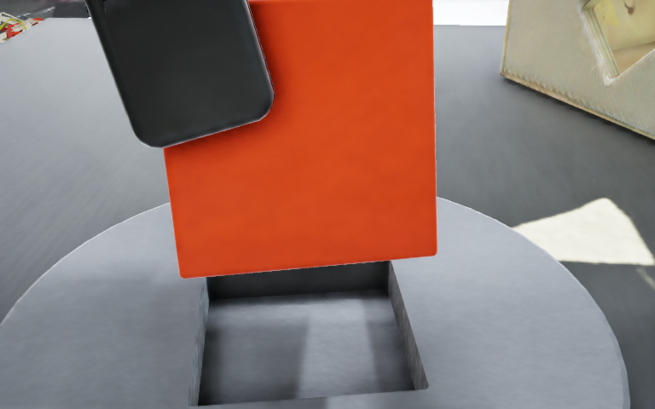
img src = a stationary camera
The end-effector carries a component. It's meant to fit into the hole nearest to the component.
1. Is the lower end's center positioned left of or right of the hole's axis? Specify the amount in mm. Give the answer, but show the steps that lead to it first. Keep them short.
Lower end at (303, 231), hole at (302, 318)
Gap along the axis ≈ 22.2 mm
Pushed straight in, it lands at (306, 317)
Its miss has a component of 3.2 px right
Scale that way ≈ 4.61 px/mm
Offset = 3.2 / 4.61 = 0.7 mm
Answer: 0.7 mm right
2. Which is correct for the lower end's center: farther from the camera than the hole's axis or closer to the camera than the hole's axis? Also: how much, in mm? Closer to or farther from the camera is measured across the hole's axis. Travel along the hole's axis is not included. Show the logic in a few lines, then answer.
Lower end at (303, 231), hole at (302, 318)
Gap along the axis ≈ 22.2 mm
Pushed straight in, it lands at (306, 317)
Its miss has a component of 1.1 px farther from the camera
Scale that way ≈ 3.0 px/mm
Offset = 1.1 / 3.0 = 0.4 mm
Answer: 0.4 mm farther
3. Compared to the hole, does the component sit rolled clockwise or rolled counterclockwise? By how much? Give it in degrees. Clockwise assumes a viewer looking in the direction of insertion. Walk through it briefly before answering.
Across its lower end, its midline runs from (192, 240) to (410, 221)
Matched to the hole, that would run from (193, 240) to (411, 222)
So it's rolled about 1° counterclockwise
Answer: 1 degree counterclockwise
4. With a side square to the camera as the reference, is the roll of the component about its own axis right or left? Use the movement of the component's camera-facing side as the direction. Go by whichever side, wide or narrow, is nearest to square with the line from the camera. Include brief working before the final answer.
Across its lower end, its midline runs from (192, 240) to (410, 221)
Square to the camera, that would run from (193, 239) to (411, 223)
So it's rolled about 2° right
Answer: right
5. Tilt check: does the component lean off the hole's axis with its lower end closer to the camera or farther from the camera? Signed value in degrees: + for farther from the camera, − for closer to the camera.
-15
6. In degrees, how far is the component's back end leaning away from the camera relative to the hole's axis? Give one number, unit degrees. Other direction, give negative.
+15
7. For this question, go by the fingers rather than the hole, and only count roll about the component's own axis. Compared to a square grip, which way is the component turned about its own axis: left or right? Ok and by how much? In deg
1 degree right
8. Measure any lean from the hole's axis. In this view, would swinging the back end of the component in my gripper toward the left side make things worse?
Yes
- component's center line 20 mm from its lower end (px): (295, 132)
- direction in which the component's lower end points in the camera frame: [0.06, 0.96, 0.26]
